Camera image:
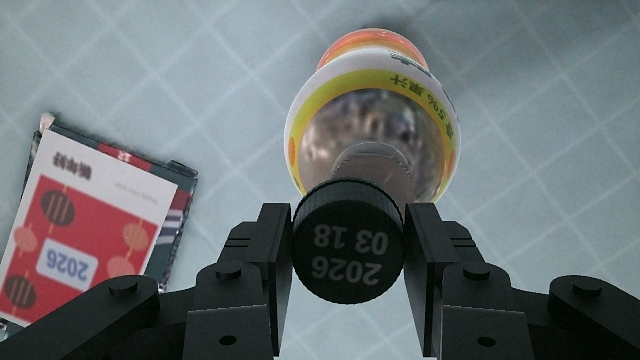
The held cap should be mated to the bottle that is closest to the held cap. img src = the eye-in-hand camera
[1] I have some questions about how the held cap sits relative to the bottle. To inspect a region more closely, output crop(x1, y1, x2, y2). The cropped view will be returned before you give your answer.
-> crop(210, 100, 470, 360)
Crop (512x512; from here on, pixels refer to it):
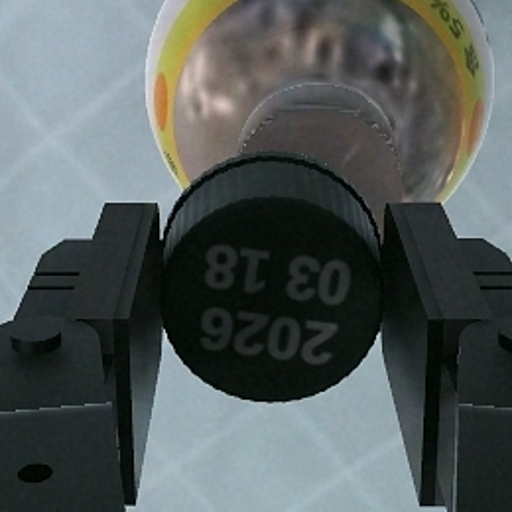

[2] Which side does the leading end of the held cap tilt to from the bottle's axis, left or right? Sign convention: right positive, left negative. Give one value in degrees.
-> -3

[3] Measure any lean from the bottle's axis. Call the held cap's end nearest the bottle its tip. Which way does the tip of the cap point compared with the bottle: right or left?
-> Left

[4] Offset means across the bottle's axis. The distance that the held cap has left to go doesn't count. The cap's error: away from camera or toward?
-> Away from the camera.

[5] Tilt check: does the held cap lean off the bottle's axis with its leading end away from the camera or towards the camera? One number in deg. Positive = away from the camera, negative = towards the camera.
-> 0
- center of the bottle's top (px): (316, 192)
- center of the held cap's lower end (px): (270, 254)
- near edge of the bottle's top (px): (320, 109)
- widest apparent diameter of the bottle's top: 171 px
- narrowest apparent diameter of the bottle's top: 159 px
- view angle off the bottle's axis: 20°
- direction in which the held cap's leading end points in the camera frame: [0.03, -0.31, 0.95]
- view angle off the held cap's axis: 23°
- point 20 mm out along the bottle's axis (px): (317, 243)
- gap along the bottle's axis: 12.5 mm
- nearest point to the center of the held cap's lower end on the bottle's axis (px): (317, 222)
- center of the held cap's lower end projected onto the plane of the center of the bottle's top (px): (273, 222)
